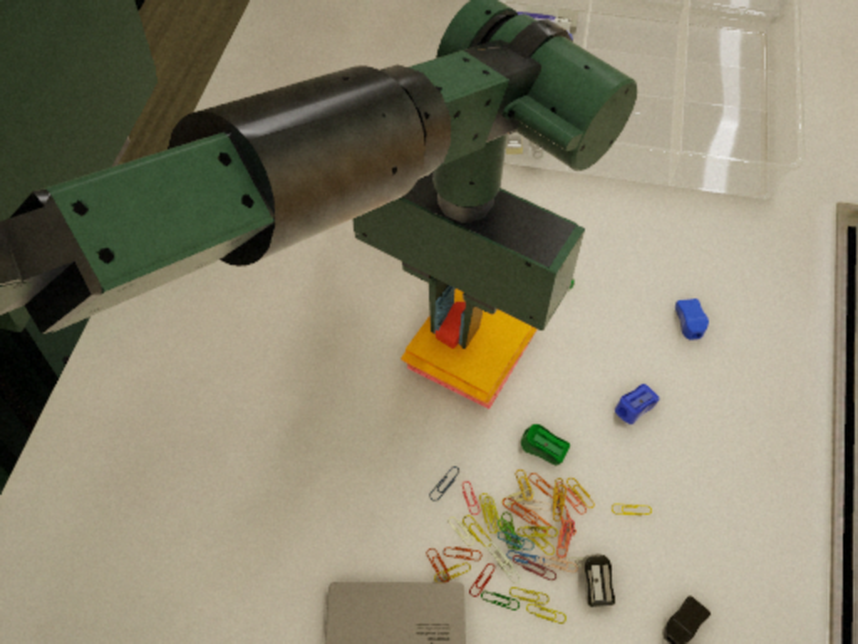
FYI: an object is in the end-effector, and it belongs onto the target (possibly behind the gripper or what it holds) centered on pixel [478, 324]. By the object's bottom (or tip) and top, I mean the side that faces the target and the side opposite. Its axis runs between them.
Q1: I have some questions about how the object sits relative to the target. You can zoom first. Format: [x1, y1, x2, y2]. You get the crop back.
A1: [290, 220, 600, 530]
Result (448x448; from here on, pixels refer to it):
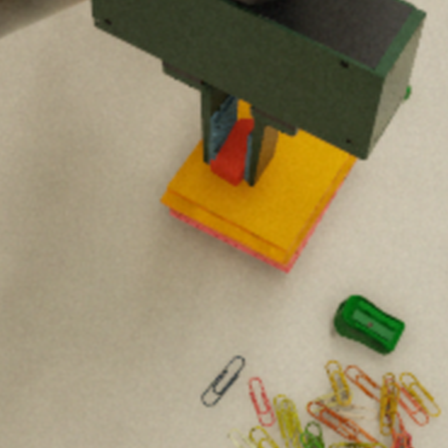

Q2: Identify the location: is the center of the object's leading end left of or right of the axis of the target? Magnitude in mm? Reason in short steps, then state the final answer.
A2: Bottom at (241,156), target at (272,150)
Gap along the axis ≈ 3.6 mm
Pushed straight on, it lands at (241,160)
Its miss has a component of 30.4 px left
Scale that way ≈ 1.8 px/mm
Offset = 30.4 / 1.8 = 16.9 mm
Final answer: Left, 16.9 mm

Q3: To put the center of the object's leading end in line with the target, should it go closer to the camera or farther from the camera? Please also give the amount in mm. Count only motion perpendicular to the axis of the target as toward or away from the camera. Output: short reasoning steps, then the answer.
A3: Bottom at (241,156), target at (272,150)
Gap along the axis ≈ 3.6 mm
Pushed straight on, it lands at (241,160)
Its miss has a component of 11.3 px closer to the camera
Scale that way ≈ 1.52 px/mm
Offset = 11.3 / 1.52 = 7.4 mm
Final answer: Farther, 7.4 mm
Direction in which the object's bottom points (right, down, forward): [0.04, 0.48, 0.88]
